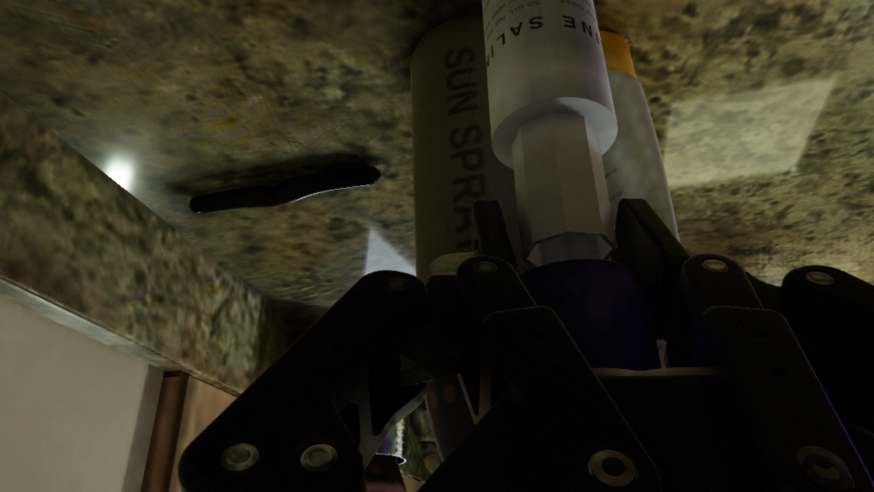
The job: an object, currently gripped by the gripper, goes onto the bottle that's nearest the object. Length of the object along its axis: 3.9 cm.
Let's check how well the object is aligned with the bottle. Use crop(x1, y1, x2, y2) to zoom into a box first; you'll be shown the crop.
crop(470, 160, 690, 380)
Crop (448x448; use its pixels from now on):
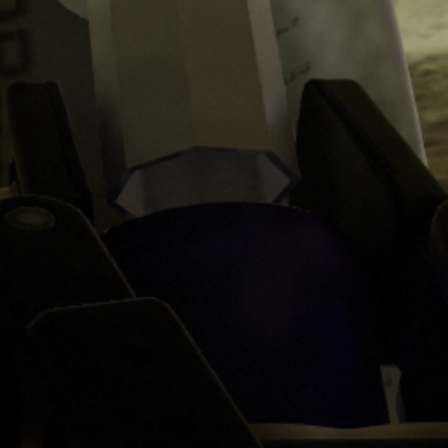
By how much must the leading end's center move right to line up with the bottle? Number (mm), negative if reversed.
0.5
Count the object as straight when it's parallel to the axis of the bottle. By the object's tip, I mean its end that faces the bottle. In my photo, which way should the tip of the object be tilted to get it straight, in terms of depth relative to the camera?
Toward the camera
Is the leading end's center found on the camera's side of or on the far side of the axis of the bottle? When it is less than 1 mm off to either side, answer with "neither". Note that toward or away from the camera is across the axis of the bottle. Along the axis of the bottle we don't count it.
Far side
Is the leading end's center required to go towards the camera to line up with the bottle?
Yes
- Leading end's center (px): [207, 273]
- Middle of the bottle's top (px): [201, 191]
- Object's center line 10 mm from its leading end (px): [217, 348]
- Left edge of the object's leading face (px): [64, 289]
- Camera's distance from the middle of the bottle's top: 15.8 cm
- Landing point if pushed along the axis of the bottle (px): [197, 198]
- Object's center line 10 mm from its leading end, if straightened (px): [217, 351]
